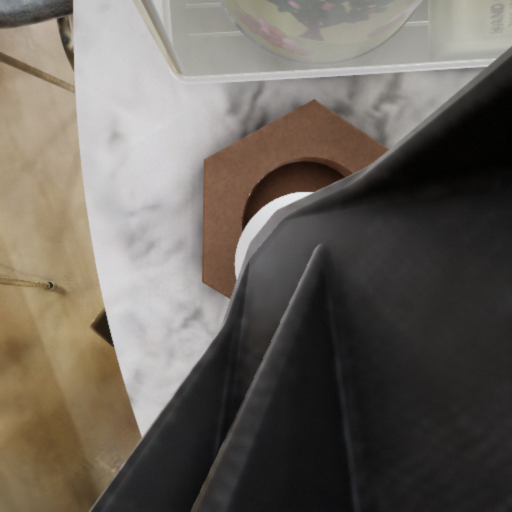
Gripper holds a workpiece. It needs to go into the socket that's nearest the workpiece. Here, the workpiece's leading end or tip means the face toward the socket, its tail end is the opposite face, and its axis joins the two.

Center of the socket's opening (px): [308, 225]
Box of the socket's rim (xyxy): [241, 157, 374, 290]
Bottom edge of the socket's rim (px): [307, 291]
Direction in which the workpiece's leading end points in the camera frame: [-0.23, -0.23, 0.94]
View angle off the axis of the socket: 10 degrees
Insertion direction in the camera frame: [-0.03, -0.12, 0.99]
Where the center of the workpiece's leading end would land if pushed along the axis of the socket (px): [292, 253]
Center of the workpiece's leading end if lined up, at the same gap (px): [317, 227]
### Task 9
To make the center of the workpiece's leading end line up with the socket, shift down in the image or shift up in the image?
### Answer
Up
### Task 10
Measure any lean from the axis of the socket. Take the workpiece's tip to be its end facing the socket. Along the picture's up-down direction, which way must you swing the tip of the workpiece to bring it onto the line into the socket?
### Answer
Downward
